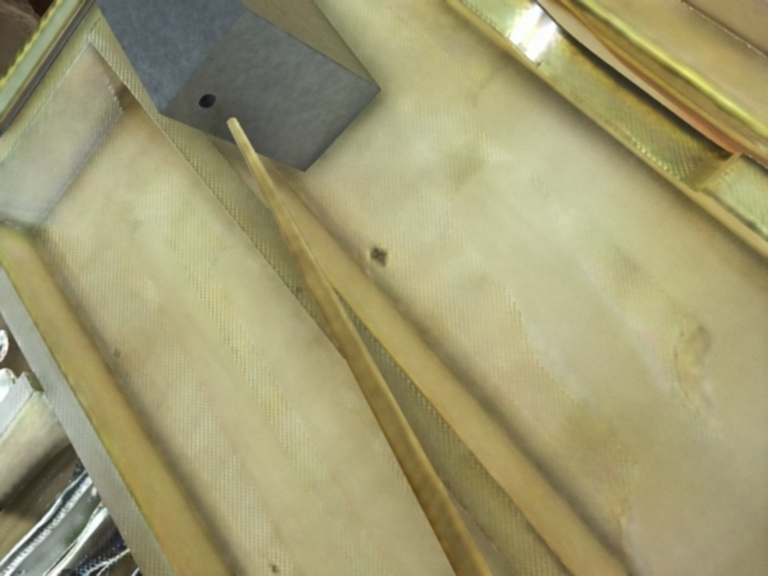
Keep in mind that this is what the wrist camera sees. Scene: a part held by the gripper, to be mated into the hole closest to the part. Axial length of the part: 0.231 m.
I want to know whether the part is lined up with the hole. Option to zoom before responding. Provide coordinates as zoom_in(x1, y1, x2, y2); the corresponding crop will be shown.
zoom_in(170, 60, 310, 200)
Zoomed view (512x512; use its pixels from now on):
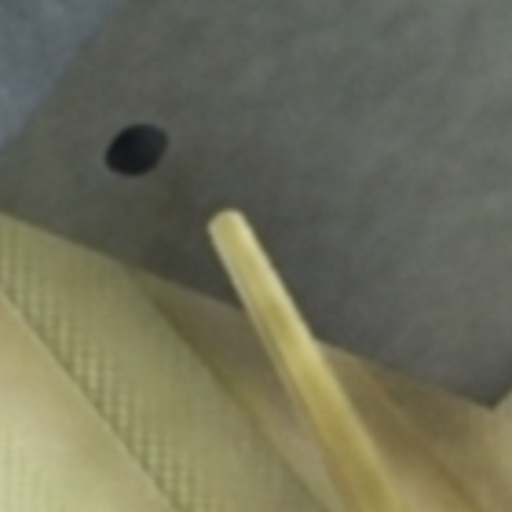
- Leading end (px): (226, 224)
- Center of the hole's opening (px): (136, 150)
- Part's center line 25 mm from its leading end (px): (344, 446)
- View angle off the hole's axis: 46 degrees
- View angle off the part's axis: 49 degrees
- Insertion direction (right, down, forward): [-0.49, -0.74, 0.45]
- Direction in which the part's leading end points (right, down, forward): [-0.45, -0.77, 0.45]
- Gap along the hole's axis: 10.1 mm
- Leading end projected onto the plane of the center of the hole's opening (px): (175, 143)
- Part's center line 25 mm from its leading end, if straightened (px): (359, 436)
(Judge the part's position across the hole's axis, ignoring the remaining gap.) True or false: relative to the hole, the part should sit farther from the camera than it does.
False
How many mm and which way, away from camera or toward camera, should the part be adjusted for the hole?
1.6 mm toward the camera.
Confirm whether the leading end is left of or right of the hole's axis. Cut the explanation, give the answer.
Right
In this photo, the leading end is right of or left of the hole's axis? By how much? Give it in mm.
Right, 3.0 mm
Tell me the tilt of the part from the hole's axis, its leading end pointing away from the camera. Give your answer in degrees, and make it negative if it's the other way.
0
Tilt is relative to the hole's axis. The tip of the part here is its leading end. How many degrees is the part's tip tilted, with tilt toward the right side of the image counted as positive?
3°
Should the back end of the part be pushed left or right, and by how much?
Right, 3°
